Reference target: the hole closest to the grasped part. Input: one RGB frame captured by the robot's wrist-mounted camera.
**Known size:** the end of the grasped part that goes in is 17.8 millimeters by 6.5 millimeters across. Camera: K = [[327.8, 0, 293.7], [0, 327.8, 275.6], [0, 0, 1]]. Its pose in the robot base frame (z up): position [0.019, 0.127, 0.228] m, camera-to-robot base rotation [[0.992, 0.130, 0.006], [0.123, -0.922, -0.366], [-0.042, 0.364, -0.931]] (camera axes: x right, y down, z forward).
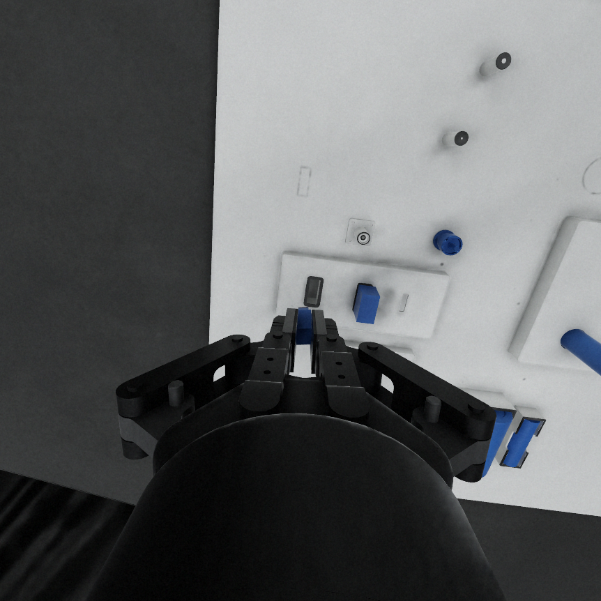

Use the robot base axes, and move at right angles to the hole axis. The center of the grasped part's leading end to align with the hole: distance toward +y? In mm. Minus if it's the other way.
8
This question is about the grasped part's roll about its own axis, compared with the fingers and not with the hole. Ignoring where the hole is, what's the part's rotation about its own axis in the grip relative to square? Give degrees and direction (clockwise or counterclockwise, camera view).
6° counterclockwise
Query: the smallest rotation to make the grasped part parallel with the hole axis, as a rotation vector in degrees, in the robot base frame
[9, 1, 0]
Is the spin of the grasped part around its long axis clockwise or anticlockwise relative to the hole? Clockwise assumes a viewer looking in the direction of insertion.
Anticlockwise
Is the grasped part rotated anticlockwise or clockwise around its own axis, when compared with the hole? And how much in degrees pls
Anticlockwise, 11°
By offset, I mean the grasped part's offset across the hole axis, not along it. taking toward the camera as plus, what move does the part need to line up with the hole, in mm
+7 mm
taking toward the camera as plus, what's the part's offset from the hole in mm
-7 mm
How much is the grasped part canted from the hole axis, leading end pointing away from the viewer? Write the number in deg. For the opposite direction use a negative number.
9
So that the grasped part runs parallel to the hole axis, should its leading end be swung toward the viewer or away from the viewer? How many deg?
Toward, 9°
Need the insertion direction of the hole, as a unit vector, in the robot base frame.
[0.00, 0.00, -1.00]
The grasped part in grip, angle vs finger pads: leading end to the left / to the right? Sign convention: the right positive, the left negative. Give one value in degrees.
0
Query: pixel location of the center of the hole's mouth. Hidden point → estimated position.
(313, 292)
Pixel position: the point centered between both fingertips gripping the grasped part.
(304, 328)
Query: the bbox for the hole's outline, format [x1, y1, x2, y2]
[306, 278, 320, 304]
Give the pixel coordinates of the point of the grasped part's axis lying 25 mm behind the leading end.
(303, 335)
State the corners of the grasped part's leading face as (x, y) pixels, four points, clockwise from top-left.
(298, 307), (308, 306), (309, 332), (299, 333)
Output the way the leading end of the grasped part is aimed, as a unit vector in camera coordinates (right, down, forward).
[0.03, -0.22, 0.98]
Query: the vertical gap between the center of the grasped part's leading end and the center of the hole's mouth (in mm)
27 mm
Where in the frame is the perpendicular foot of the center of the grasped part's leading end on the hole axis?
(314, 309)
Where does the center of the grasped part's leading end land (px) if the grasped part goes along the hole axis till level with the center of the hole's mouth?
(304, 301)
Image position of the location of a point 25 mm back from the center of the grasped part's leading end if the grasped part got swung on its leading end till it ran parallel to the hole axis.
(303, 341)
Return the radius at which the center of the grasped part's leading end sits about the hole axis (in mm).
10 mm
